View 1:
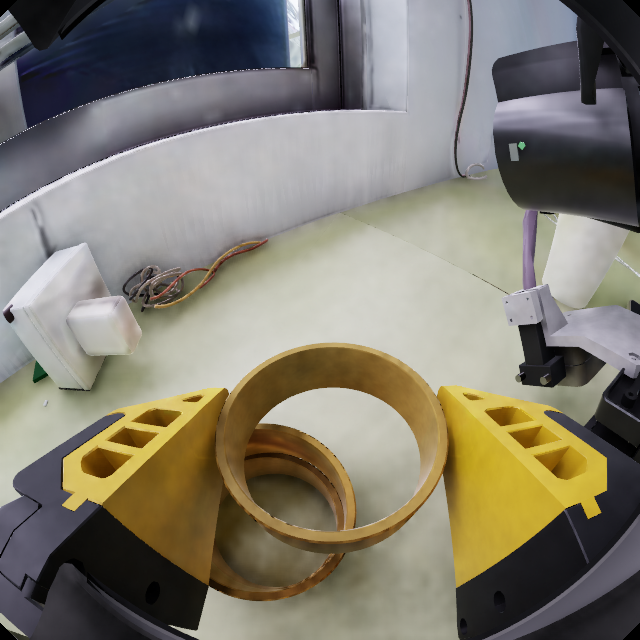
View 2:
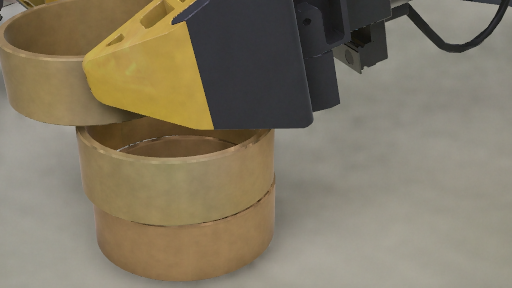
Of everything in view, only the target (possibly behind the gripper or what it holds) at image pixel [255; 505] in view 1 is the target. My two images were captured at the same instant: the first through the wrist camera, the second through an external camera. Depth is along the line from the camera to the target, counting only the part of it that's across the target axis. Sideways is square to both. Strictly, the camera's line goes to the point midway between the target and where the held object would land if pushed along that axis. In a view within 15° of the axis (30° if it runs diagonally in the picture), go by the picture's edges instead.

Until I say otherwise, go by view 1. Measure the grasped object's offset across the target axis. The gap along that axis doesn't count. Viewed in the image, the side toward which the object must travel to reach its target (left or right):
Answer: Left
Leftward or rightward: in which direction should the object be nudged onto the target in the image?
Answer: Leftward
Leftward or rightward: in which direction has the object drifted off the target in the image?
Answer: Rightward
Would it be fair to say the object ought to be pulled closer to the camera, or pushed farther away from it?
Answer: pulled
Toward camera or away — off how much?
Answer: 6.0 mm away from the camera.
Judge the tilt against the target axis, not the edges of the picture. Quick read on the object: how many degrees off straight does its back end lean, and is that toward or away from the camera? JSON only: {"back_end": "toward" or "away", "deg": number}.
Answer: {"back_end": "away", "deg": 3}
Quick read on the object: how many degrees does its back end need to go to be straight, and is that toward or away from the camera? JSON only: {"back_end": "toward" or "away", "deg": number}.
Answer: {"back_end": "toward", "deg": 3}
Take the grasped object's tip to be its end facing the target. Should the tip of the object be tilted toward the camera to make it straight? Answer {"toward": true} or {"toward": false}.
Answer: {"toward": false}
